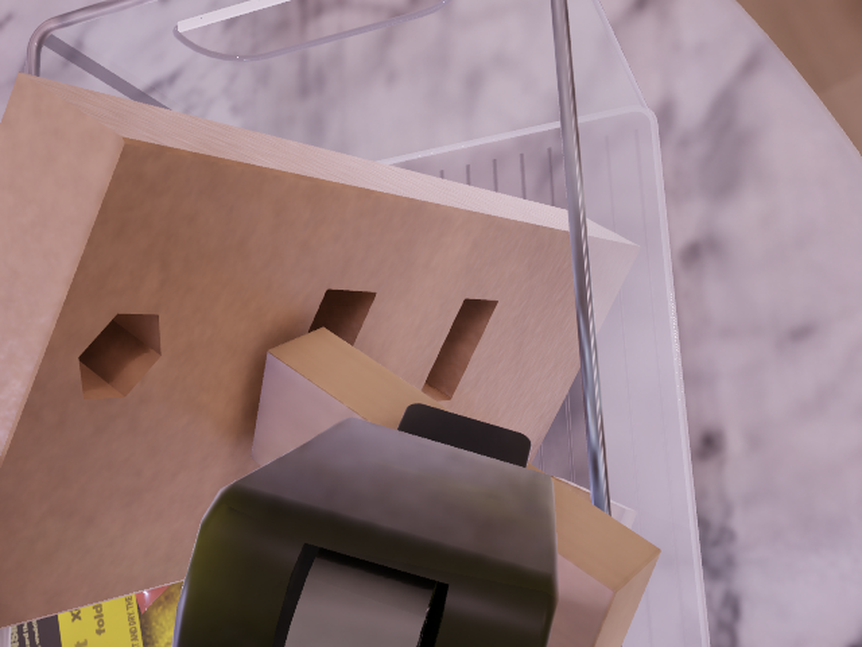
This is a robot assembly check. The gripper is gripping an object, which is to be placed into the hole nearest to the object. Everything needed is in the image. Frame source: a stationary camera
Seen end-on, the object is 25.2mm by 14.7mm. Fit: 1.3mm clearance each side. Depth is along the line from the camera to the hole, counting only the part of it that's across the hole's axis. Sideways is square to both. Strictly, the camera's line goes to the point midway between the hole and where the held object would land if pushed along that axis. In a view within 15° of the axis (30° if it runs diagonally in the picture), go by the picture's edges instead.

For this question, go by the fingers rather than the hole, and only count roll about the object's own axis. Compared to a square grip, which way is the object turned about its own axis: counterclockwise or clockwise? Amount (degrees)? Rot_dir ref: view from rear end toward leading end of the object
counterclockwise, 1 degree
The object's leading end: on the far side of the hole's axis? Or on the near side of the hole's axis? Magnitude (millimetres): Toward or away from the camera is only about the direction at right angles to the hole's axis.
near side, 7.9 mm
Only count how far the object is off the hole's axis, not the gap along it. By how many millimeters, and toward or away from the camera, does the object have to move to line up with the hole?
7.9 mm away from the camera.
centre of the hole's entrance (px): [325, 353]
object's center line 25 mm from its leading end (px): [382, 461]
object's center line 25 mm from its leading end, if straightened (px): [383, 462]
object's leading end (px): [286, 392]
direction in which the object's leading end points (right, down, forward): [-0.75, -0.47, 0.46]
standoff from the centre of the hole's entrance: 2.7 mm
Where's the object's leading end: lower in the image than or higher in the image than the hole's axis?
lower
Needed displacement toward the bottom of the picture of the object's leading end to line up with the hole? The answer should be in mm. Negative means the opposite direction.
-10.5
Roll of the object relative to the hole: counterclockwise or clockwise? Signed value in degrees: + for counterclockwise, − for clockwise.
20
